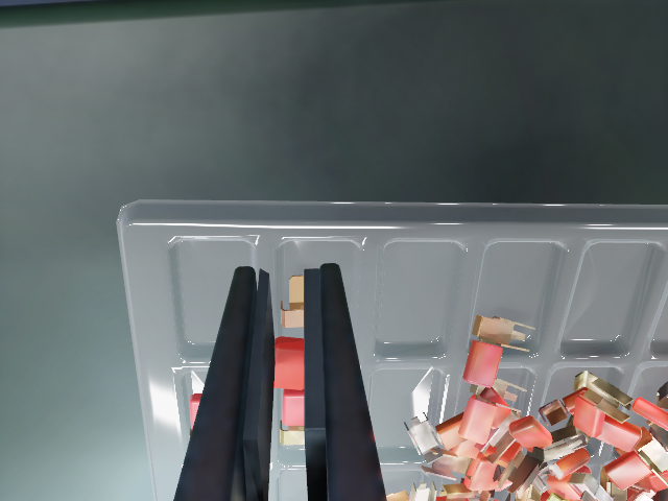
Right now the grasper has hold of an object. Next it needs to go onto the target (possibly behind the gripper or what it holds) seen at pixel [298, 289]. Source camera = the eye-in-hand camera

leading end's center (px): (290, 355)
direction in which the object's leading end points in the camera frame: [-0.04, -0.53, 0.85]
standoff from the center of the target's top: 0.0272 m
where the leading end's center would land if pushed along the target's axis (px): (289, 284)

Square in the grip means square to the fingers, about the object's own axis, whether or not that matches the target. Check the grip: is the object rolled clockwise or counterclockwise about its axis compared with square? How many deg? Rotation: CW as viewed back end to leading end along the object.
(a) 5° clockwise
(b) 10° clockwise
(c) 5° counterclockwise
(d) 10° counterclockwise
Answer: b

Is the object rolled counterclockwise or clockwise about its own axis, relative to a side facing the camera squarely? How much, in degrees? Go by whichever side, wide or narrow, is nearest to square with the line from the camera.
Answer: clockwise, 6°

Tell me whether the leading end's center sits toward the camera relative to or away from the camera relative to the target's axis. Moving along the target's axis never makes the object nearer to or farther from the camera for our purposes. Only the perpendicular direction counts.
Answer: toward

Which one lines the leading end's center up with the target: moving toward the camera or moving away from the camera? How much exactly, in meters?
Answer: away, 0.0017 m
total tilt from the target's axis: 2°
